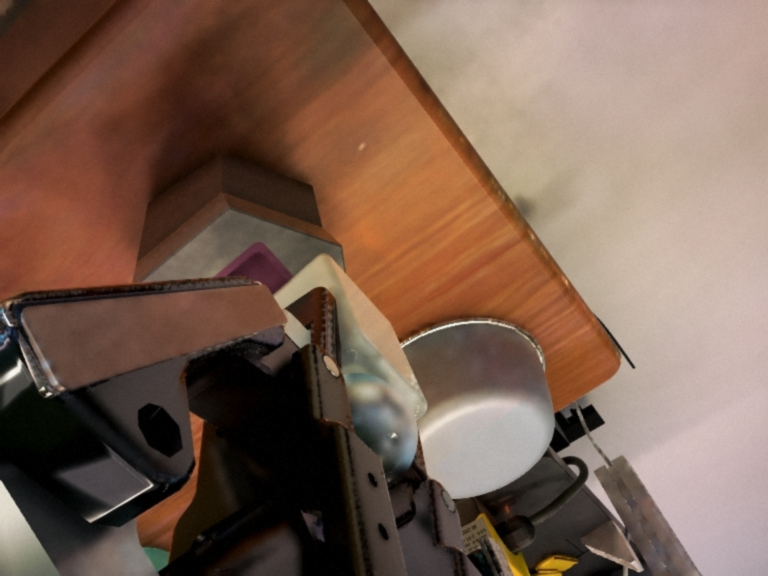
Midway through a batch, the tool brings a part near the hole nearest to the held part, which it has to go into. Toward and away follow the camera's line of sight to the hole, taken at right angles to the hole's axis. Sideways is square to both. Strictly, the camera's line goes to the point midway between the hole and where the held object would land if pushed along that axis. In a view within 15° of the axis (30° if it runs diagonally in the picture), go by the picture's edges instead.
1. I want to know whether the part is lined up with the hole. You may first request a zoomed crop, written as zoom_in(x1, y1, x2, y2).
zoom_in(140, 170, 520, 550)
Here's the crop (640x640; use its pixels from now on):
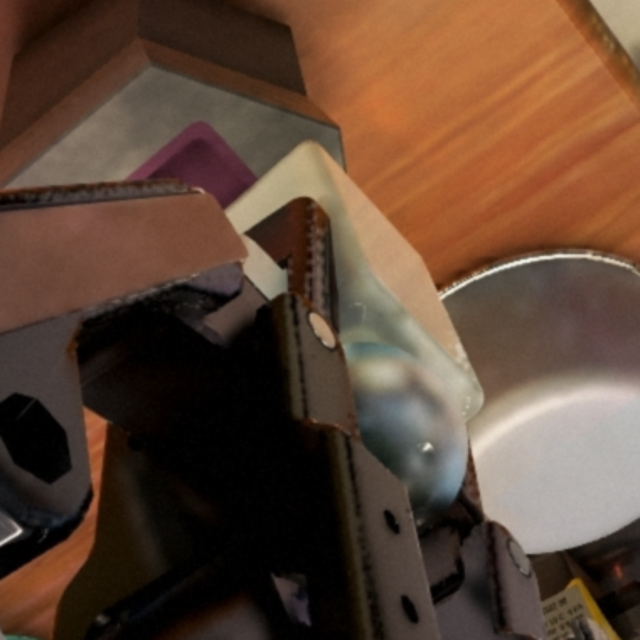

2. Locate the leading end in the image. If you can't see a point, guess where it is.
(300, 259)

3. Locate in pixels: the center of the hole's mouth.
(190, 255)

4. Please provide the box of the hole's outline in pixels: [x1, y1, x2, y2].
[56, 133, 312, 370]

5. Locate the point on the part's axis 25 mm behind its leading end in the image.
(319, 312)

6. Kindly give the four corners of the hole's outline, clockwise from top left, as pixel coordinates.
(56, 253), (200, 133), (312, 257), (180, 370)

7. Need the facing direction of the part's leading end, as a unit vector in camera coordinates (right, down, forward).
[-0.23, -0.30, 0.93]

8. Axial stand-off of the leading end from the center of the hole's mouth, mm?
26.0 mm

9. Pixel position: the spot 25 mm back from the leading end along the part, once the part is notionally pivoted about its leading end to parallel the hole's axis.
(332, 311)

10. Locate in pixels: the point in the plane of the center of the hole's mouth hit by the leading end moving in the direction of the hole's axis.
(274, 217)

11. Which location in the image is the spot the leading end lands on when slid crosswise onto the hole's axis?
(206, 303)

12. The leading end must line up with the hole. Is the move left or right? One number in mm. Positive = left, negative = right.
+19.2

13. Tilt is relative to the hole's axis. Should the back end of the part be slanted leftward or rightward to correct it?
It should be slanted rightward.

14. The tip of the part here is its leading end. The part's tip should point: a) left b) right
a

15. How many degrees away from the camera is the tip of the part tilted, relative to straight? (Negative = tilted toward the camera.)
2°

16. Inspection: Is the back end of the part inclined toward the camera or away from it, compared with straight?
The back end is inclined 2° toward the camera.

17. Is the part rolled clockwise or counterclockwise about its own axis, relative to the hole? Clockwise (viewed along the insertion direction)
counterclockwise

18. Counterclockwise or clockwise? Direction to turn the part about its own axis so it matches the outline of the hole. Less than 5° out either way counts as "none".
none

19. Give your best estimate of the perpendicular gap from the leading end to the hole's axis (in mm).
19.2
